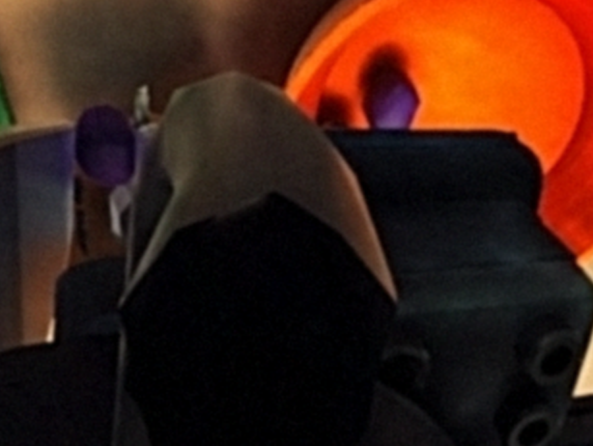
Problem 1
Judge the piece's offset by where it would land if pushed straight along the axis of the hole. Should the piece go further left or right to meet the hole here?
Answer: right
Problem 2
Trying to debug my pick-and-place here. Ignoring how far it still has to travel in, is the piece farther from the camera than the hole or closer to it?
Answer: Farther
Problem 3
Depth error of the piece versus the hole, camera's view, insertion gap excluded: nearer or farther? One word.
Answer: farther
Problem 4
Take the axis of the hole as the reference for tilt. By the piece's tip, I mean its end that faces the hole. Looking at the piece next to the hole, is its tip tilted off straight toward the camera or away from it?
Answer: Its tip is tilted off toward the camera.
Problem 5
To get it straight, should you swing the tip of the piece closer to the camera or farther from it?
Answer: farther
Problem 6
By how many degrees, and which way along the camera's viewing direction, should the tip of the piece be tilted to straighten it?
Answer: 16° away from the camera
